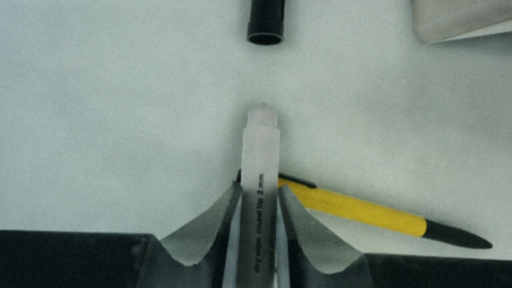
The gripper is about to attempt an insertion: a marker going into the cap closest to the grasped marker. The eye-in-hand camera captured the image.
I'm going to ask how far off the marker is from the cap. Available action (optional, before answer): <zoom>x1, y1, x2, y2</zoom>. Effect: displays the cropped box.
<zoom>190, 0, 420, 230</zoom>
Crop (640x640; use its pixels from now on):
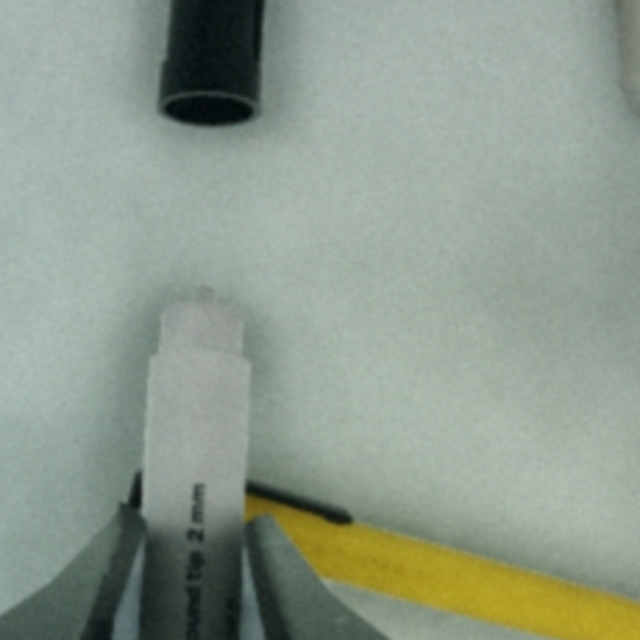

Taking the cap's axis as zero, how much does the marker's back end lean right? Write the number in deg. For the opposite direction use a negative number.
0

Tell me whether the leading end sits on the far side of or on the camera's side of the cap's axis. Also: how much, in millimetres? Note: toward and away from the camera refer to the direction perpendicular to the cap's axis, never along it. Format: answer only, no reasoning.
4.6 mm to the far side

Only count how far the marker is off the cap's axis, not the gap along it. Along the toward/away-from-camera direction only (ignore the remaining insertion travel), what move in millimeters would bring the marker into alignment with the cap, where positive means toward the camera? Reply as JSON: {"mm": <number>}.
{"mm": 4.6}

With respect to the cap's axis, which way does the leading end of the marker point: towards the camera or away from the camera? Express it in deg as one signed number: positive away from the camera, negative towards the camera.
13

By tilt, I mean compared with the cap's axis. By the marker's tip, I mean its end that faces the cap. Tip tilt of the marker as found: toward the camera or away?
As found, the tip is tilted 13° away from the camera.
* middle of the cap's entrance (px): x=209, y=110
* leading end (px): x=205, y=285
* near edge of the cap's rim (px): x=209, y=94
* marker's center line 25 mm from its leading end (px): x=198, y=438
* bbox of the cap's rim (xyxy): [164, 94, 253, 124]
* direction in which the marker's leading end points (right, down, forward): [0.05, -0.97, 0.25]
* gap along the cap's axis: 26.7 mm
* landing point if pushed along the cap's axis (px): x=211, y=120
